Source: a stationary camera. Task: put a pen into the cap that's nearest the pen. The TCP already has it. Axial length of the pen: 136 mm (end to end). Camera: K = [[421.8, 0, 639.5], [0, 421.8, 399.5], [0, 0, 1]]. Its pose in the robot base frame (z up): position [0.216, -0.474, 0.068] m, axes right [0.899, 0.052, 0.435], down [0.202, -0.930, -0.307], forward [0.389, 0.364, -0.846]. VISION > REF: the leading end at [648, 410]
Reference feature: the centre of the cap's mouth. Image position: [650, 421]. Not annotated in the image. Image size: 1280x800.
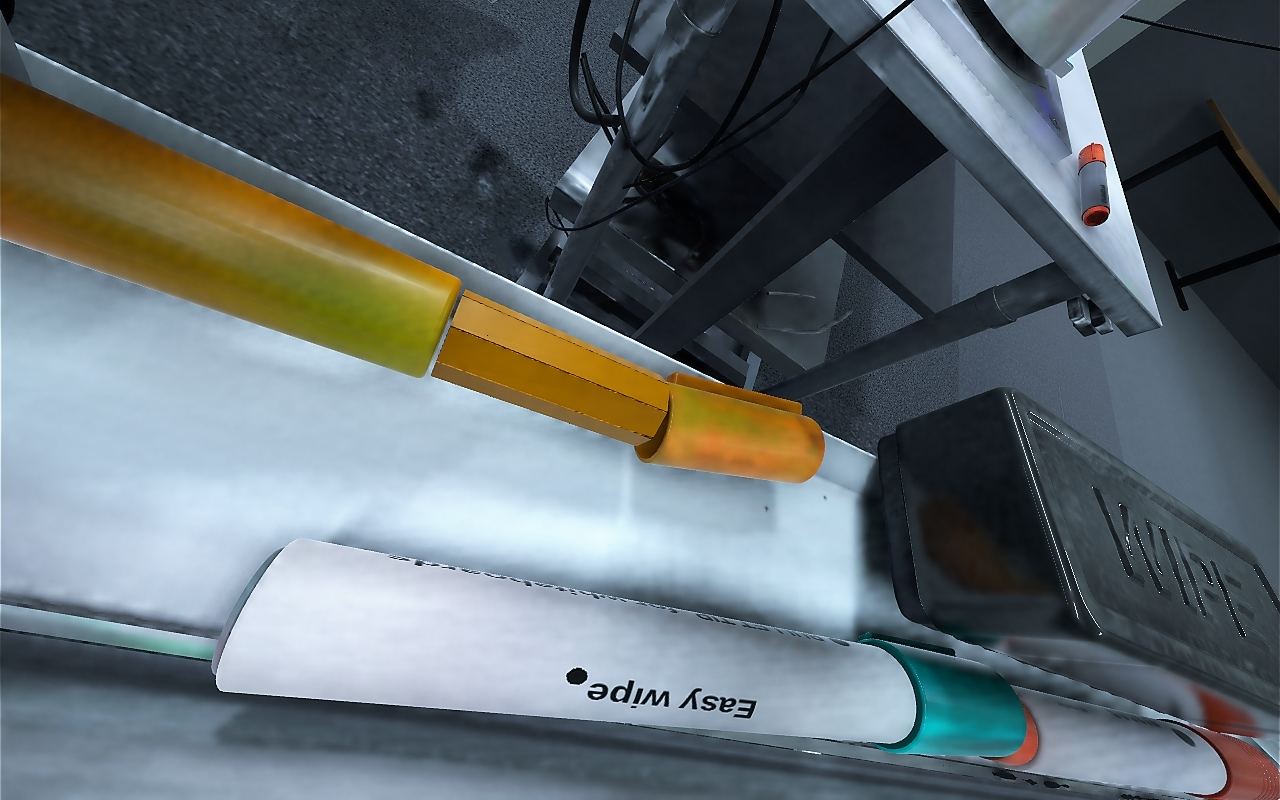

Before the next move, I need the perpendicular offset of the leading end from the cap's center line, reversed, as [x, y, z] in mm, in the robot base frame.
[0.0, -0.4, -4.2]
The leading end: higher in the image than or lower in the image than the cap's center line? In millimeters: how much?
1.9 mm higher
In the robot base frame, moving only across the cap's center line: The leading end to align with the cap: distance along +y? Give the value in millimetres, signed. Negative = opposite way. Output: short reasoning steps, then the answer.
Move down in the image ≈ 1.9 mm, along [0.00, -0.93, -0.36]
Move farther from the camera ≈ 3.8 mm, along [0.00, 0.36, -0.93]
y: 1.9 × -0.93 + 3.8 × 0.36 = -0.4 mm
Final answer: -0.4
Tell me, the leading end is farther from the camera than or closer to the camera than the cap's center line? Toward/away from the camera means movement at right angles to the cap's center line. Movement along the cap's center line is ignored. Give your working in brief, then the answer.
Leading end at [648, 410], cap at [650, 421]
Gap along the axis ≈ 2.7 mm
Pushed straight in, it lands at [660, 413]
Its miss has a component of 8.6 px closer to the camera
Scale that way ≈ 2.26 px/mm
Offset = 8.6 / 2.26 = 3.8 mm
Final answer: Closer
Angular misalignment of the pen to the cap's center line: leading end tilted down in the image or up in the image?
Down
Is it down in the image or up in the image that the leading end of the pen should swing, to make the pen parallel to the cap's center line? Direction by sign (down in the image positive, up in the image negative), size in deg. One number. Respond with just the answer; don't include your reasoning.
-8
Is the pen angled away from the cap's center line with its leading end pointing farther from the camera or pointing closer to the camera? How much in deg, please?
3° farther
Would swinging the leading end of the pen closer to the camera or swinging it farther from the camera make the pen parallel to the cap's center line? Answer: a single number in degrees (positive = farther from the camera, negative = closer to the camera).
-3
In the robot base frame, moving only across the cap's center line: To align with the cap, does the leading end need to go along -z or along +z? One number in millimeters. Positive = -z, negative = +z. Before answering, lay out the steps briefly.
Move down in the image ≈ 1.9 mm, along [0.00, -0.93, -0.36]
Move farther from the camera ≈ 3.8 mm, along [0.00, 0.36, -0.93]
z: 1.9 × -0.36 + 3.8 × -0.93 = -4.2 mm
Final answer: 4.2
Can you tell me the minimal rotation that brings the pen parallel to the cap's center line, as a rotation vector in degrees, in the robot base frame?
[0, -6, 6]
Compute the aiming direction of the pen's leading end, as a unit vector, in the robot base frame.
[0.99, -0.11, -0.10]
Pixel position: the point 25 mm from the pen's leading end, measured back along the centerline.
[516, 358]
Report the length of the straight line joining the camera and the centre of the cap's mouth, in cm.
8.2 cm
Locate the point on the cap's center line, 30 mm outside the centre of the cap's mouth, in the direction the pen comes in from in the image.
[490, 388]
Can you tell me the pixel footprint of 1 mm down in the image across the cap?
5.2
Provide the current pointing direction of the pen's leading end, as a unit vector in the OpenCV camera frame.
[0.84, 0.33, 0.43]
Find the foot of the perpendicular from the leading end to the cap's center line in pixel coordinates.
[638, 418]
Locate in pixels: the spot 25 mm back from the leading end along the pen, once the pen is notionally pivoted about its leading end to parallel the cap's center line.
[509, 380]
